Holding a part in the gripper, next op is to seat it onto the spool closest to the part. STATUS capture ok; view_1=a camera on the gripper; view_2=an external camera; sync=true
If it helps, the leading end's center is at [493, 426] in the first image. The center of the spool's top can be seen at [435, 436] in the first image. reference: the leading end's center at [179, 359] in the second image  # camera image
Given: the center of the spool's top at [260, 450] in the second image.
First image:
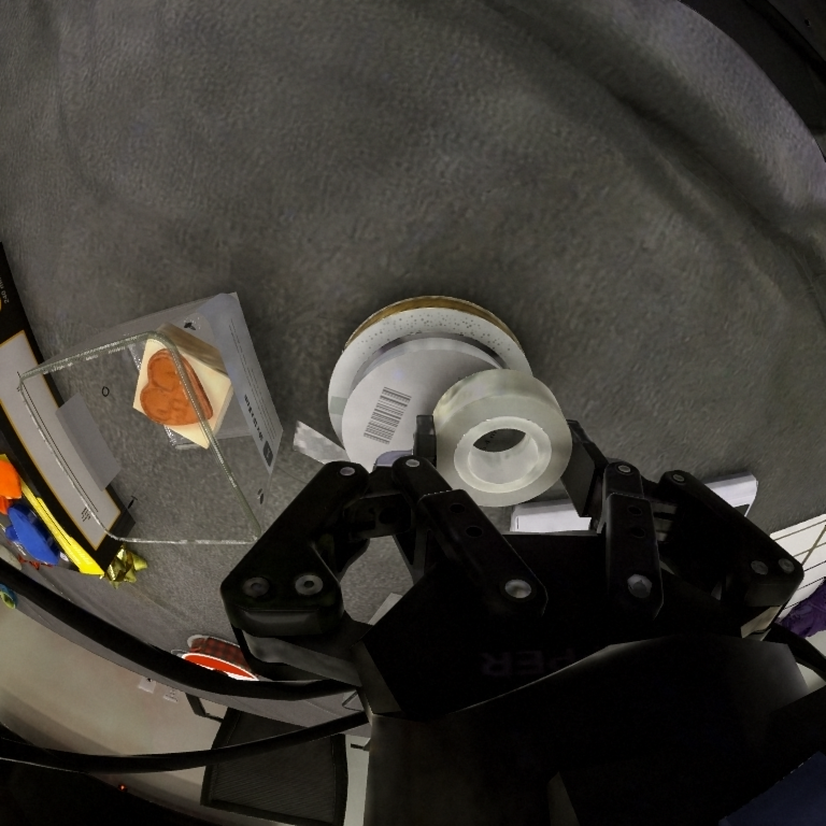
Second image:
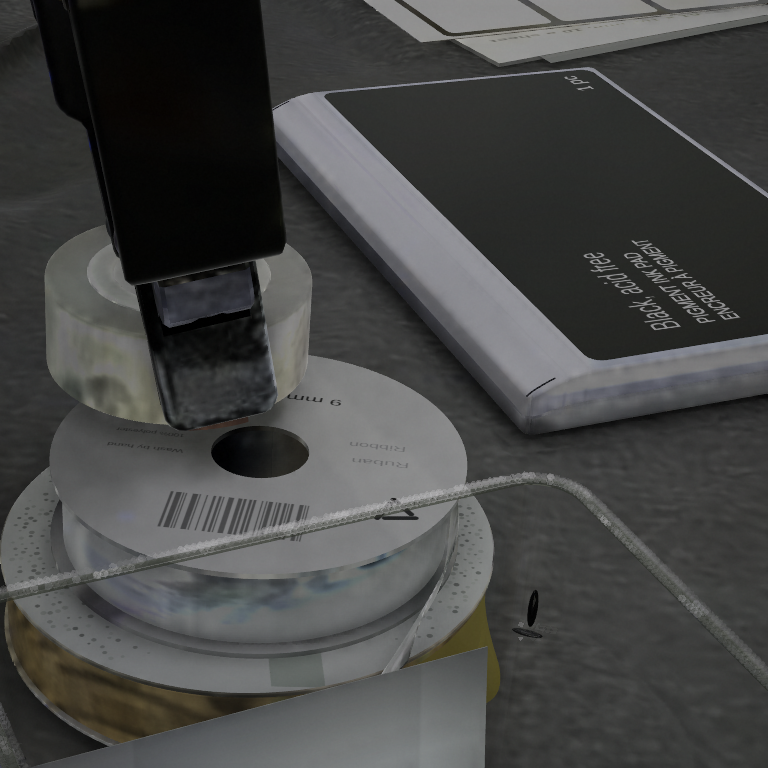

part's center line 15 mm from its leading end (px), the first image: [498, 449]
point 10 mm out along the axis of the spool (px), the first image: [436, 450]
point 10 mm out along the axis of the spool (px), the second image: [261, 407]
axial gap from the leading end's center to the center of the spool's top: 9.1 mm
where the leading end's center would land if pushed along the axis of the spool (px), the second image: [179, 397]
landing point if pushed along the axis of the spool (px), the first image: [491, 414]

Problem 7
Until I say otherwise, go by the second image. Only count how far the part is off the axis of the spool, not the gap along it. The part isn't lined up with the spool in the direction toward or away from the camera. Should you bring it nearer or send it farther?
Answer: Nearer

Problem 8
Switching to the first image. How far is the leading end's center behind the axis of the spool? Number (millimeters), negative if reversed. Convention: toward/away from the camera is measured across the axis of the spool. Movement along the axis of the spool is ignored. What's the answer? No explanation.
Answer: -7.6

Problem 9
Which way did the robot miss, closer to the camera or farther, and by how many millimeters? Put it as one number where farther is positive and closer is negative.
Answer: -7.6 mm

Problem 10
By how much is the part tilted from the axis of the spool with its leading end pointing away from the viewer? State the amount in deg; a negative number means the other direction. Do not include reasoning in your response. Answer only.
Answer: 0
